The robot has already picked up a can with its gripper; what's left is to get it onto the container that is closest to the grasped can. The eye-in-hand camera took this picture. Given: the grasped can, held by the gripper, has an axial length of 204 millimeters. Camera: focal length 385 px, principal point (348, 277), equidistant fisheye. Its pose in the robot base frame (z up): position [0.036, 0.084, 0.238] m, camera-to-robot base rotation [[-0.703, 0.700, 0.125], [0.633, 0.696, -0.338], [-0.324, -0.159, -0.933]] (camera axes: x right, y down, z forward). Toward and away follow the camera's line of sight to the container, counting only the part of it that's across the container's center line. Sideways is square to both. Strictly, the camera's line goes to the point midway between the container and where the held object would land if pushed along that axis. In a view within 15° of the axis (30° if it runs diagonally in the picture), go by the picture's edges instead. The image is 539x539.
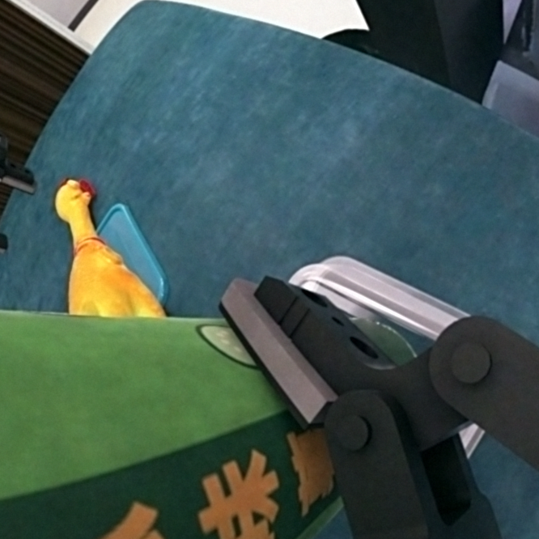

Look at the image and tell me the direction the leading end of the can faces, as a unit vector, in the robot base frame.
[-0.07, -0.01, -1.00]

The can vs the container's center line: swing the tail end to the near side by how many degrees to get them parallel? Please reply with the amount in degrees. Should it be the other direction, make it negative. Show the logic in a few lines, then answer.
Leading end at (356, 386)
50 mm back along its center line: (307, 409)
If it were straight, that would be at (313, 401)
The difference has a component of 7.9 px to the far side
At about 2.53 px/mm, that's 7.9 / 2.53 = 3.1 mm
Its tail end leans asin(3.1 / 50) = 4° that way, so its leading end points to the near side
=> 4

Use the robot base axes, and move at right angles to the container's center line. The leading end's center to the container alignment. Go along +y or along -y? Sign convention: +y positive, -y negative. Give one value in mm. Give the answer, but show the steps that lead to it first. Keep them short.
Move toward the bottom of the picture ≈ -1.3 mm, along [0.37, 0.93, 0.00]
Move to the far side ≈ 3.6 mm, along [0.93, -0.37, 0.00]
y: -1.3 × 0.93 + 3.6 × -0.37 = -2.5 mm
=> -2.5

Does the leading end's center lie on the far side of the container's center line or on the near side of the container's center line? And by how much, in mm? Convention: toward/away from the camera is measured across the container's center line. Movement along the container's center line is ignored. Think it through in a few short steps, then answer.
Leading end at (356, 386), container at (352, 385)
Gap along the axis ≈ 5.5 mm
Pushed straight on, it lands at (360, 385)
Its miss has a component of 7.1 px to the near side
Scale that way ≈ 1.94 px/mm
Offset = 7.1 / 1.94 = 3.7 mm
=> near side, 3.7 mm

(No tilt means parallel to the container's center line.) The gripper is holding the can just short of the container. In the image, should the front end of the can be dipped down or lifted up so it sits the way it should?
down

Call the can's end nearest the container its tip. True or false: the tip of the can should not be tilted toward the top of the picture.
True

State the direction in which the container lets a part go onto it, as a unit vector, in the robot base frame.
[0.00, 0.00, -1.00]

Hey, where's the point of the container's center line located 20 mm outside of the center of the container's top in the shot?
(338, 389)

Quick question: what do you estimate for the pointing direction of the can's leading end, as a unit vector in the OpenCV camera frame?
[0.37, 0.10, 0.93]
